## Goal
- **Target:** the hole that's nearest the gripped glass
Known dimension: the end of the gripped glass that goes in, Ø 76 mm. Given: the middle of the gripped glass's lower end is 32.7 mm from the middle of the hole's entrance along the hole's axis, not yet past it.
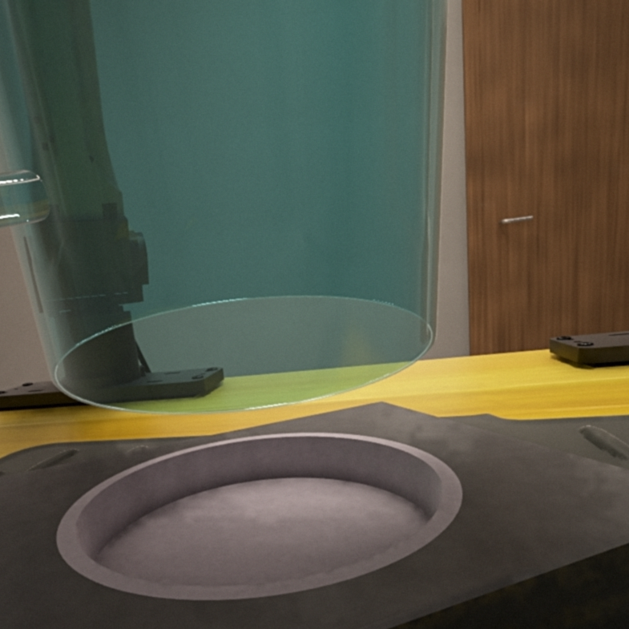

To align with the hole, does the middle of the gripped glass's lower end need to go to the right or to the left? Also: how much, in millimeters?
Left, 1 mm
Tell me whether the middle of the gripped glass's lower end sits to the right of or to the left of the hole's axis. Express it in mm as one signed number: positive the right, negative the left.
1
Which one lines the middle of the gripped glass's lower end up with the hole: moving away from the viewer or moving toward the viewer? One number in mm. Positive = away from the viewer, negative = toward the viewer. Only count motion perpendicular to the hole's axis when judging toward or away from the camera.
-1
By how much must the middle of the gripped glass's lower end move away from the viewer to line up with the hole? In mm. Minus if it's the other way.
-1
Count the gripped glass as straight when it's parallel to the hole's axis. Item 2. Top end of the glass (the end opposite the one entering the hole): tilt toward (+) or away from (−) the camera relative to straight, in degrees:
12°
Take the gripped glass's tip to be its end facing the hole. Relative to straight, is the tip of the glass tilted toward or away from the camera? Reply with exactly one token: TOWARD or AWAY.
AWAY
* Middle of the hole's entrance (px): [257, 486]
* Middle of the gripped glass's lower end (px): [243, 337]
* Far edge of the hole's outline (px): [252, 439]
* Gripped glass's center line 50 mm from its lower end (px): [210, 47]
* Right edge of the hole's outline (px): [429, 465]
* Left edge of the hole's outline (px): [83, 508]
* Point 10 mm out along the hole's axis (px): [252, 443]
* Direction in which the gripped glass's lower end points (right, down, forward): [0.09, 0.91, 0.41]
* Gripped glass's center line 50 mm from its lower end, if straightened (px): [210, 68]
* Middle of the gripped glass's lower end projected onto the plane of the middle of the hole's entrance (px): [260, 485]
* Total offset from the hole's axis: 1 mm
